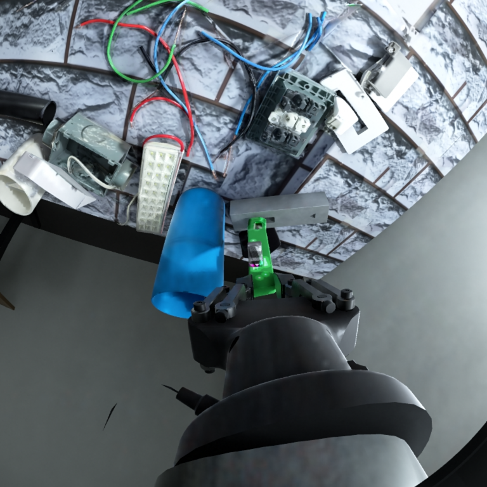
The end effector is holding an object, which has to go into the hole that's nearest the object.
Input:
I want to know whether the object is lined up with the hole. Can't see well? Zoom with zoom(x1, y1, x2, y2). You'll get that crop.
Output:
zoom(200, 180, 300, 280)
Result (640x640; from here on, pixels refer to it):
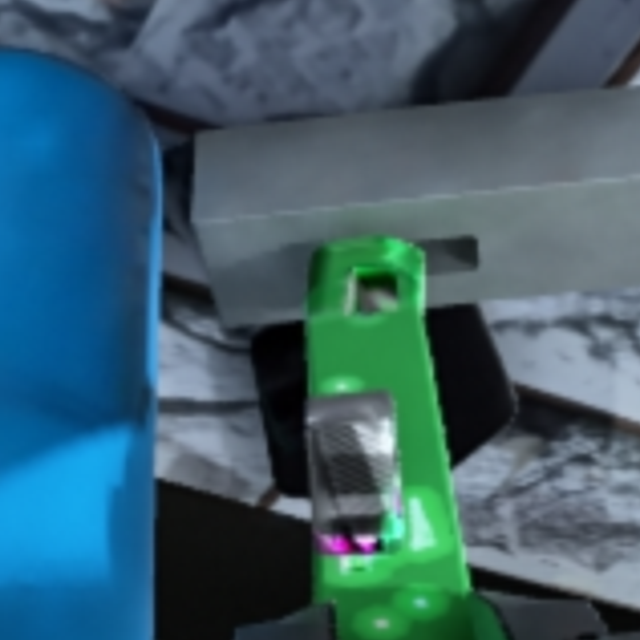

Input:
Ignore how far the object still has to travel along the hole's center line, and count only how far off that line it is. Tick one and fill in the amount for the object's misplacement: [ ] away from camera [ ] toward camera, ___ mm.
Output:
Toward camera, 5 mm

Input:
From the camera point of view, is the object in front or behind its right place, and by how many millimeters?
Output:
In front, 5 mm

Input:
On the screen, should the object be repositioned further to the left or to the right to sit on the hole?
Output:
It should be repositioned further to the right.

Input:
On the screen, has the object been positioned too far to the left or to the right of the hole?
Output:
It has been positioned too far to the left.

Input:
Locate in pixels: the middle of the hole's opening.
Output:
(420, 258)

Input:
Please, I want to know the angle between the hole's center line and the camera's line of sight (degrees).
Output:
47°

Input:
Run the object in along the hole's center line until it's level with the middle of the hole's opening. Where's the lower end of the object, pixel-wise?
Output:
(363, 246)

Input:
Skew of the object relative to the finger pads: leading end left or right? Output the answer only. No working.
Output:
Right

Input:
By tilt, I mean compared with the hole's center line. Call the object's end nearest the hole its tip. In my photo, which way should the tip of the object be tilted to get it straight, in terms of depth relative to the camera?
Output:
Toward the camera

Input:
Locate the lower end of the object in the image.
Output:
(363, 255)

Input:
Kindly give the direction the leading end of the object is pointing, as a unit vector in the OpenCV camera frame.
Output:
[0.02, -0.53, 0.85]

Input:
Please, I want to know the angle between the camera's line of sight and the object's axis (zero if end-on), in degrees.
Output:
26°

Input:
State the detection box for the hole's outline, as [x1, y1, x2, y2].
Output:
[359, 234, 480, 281]

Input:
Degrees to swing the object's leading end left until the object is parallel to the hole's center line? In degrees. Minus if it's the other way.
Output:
-1

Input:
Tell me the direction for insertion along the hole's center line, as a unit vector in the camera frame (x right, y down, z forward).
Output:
[0.00, -0.80, 0.61]
